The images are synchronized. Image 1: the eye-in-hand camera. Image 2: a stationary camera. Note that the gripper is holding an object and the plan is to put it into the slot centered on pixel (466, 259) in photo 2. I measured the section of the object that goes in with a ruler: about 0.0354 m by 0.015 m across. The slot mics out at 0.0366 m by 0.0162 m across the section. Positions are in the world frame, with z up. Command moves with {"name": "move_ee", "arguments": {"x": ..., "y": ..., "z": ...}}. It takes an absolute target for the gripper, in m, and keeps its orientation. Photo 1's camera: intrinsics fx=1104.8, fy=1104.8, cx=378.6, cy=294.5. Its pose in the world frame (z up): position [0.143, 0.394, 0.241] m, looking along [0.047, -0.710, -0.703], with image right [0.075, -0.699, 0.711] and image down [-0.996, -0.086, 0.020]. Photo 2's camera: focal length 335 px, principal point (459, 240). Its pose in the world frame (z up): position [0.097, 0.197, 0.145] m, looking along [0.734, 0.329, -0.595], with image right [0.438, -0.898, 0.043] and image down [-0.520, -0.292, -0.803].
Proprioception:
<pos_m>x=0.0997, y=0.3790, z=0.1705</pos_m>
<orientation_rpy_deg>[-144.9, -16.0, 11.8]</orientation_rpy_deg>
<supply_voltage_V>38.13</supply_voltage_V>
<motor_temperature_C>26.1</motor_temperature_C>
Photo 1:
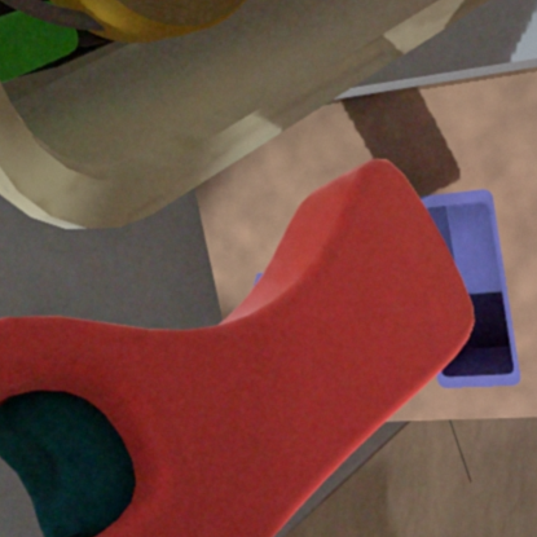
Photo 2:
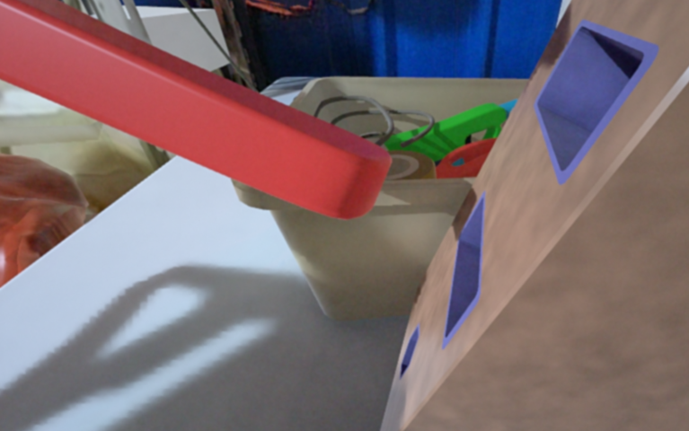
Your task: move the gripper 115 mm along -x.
{"name": "move_ee", "arguments": {"x": -0.0153, "y": 0.3790, "z": 0.1705}}
